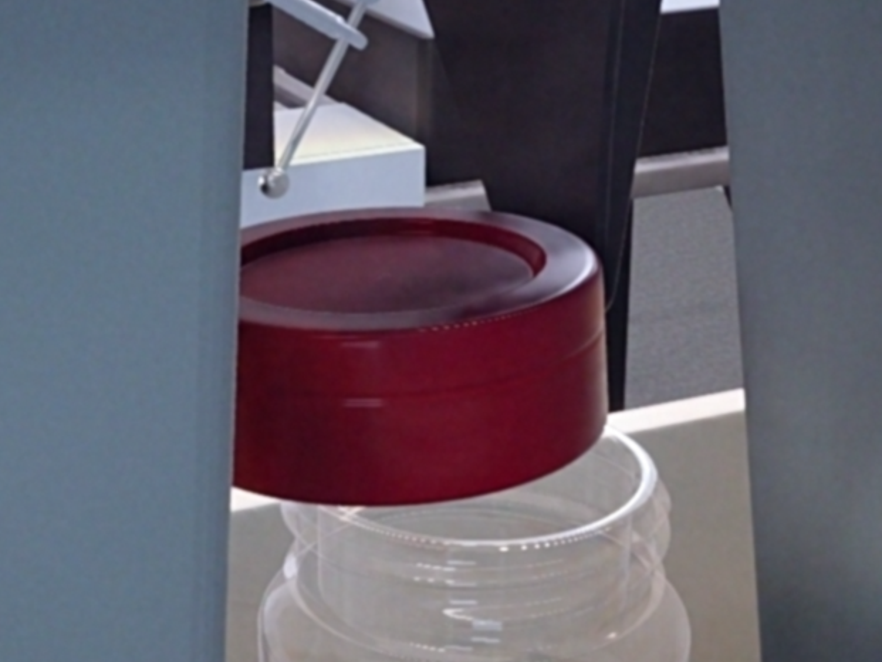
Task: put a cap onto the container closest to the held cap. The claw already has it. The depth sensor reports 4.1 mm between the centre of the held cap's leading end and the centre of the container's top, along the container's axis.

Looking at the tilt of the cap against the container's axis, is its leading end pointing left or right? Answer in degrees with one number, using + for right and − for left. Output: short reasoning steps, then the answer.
Leading end at [386, 419]
10 mm back along its center line: [383, 327]
If it were straight, that would be at [386, 328]
The difference has a component of 4.0 px left
At about 9.93 px/mm, that's 4.0 / 9.93 = 0.4 mm
Its upper end leans asin(0.4 / 10) = 2° that way, so its leading end points right
=> 2
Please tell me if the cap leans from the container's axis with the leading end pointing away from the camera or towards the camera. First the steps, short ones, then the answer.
Leading end at [386, 419]
10 mm back along its center line: [383, 327]
If it were straight, that would be at [386, 328]
The difference has a component of 1.2 px away from the camera
At about 3.53 px/mm, that's 1.2 / 3.53 = 0.3 mm
Its upper end leans asin(0.3 / 10) = 2° that way, so its leading end points towards the camera
=> towards
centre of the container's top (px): [475, 465]
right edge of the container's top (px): [660, 468]
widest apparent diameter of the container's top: 367 px
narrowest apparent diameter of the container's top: 153 px
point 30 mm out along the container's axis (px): [480, 182]
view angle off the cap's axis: 69°
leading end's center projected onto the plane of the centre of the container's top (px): [387, 456]
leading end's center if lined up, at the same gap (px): [476, 428]
